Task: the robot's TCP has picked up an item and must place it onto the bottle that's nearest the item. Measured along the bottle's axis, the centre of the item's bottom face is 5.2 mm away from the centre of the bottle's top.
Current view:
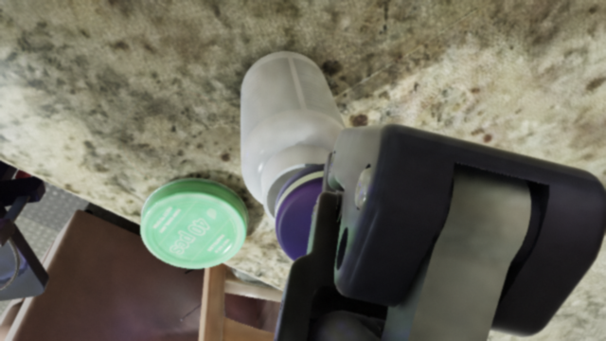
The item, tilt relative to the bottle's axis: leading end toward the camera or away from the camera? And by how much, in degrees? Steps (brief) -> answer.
Leading end at (326, 208)
10 mm back along its center line: (329, 223)
If it were straight, that would be at (330, 226)
The difference has a component of 2.9 px toward the camera
At about 1.99 px/mm, that's 2.9 / 1.99 = 1.5 mm
Its tail end leans asin(1.5 / 10) = 9° that way, so its leading end points away from the camera
Final answer: 9° away

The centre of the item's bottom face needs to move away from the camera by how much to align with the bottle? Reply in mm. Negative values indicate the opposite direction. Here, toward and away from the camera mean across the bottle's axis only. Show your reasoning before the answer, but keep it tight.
Leading end at (326, 208), bottle at (305, 199)
Gap along the axis ≈ 5.2 mm
Pushed straight on, it lands at (324, 200)
Its miss has a component of 5.4 px away from the camera
Scale that way ≈ 1.94 px/mm
Offset = 5.4 / 1.94 = 2.8 mm
Final answer: -2.8

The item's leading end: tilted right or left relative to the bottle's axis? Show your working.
Leading end at (326, 208)
10 mm back along its center line: (329, 223)
If it were straight, that would be at (330, 226)
The difference has a component of 0.9 px left
At about 2.7 px/mm, that's 0.9 / 2.7 = 0.3 mm
Its tail end leans asin(0.3 / 10) = 2° that way, so its leading end points right
Final answer: Right

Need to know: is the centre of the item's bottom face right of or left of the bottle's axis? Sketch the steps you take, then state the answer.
Leading end at (326, 208), bottle at (305, 199)
Gap along the axis ≈ 5.2 mm
Pushed straight on, it lands at (324, 200)
Its miss has a component of 17.6 px right
Scale that way ≈ 2.51 px/mm
Offset = 17.6 / 2.51 = 7.0 mm
Final answer: Right
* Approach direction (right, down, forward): [-0.12, -0.56, 0.82]
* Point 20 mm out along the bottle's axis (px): (312, 233)
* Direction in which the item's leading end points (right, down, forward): [-0.06, -0.45, 0.89]
